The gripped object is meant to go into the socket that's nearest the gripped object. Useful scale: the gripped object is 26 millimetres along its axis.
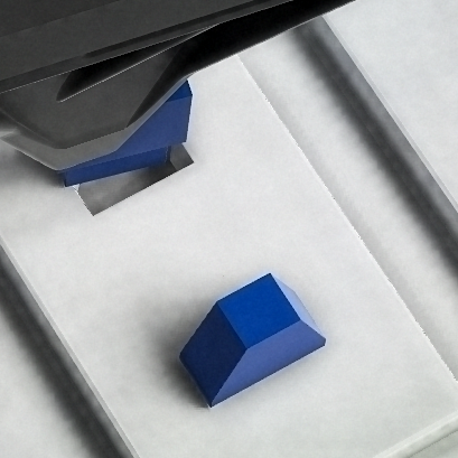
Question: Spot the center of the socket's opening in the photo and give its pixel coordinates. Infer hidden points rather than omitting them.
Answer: [127, 163]
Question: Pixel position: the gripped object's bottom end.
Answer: [108, 153]
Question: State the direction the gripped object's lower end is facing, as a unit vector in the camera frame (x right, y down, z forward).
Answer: [-0.03, 0.42, 0.91]
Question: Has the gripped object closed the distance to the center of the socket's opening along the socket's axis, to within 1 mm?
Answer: yes
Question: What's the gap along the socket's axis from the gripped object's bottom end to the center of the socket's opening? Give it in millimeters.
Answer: 0.5 mm
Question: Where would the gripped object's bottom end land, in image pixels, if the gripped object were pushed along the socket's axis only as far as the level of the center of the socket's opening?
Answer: [108, 154]
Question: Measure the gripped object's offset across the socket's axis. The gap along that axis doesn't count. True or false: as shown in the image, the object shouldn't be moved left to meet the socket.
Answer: True
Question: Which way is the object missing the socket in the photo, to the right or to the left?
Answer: It's missing it to the left.
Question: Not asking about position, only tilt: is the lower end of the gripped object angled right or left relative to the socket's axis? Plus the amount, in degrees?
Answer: left, 1.0 deg
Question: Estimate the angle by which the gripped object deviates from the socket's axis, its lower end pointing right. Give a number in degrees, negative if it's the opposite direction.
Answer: -1.0
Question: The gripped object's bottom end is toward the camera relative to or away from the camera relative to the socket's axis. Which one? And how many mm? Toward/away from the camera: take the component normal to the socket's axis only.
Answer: away, 1.5 mm
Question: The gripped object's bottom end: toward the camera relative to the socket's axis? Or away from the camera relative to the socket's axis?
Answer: away
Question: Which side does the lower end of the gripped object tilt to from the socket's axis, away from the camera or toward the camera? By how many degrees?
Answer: toward, 0.5 deg
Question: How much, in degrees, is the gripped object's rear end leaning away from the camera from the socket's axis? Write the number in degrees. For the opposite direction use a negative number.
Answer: 0.5
